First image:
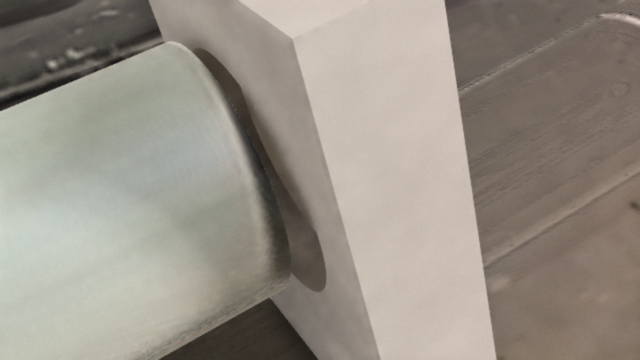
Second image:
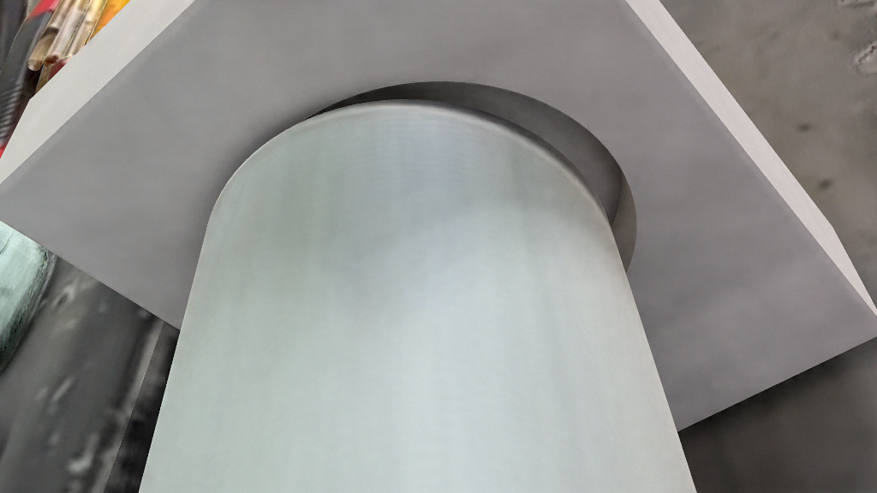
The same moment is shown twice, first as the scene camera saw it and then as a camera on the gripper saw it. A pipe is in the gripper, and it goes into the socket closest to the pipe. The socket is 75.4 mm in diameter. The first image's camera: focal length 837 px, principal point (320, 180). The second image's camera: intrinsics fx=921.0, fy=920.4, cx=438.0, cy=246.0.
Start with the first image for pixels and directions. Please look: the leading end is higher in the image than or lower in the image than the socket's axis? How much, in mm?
higher, 5 mm

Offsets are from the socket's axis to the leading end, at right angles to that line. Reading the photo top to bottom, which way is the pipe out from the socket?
Toward the top

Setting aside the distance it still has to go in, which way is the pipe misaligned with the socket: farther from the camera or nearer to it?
Farther

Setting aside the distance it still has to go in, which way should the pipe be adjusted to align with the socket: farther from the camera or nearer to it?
Nearer

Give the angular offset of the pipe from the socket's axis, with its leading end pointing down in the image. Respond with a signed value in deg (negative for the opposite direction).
1

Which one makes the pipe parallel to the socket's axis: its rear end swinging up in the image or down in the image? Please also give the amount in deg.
down, 1°

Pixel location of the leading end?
(223, 168)

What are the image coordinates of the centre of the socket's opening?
(254, 172)

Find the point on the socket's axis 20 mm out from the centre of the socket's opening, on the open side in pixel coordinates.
(190, 206)

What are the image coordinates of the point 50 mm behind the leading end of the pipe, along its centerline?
(52, 250)

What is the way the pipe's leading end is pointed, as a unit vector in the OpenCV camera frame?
[0.83, -0.43, 0.36]

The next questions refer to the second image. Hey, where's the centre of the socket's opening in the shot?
(437, 251)

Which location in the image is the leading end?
(410, 277)

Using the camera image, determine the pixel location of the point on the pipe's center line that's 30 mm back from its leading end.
(414, 398)

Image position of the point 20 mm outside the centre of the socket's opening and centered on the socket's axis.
(442, 330)

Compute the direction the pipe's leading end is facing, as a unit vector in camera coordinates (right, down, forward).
[-0.04, -0.61, 0.79]

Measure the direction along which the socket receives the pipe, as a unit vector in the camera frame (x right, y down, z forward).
[-0.04, -0.68, 0.73]

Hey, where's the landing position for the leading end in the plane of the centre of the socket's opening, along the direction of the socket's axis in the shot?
(409, 251)

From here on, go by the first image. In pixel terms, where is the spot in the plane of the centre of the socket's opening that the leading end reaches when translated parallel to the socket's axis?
(245, 156)
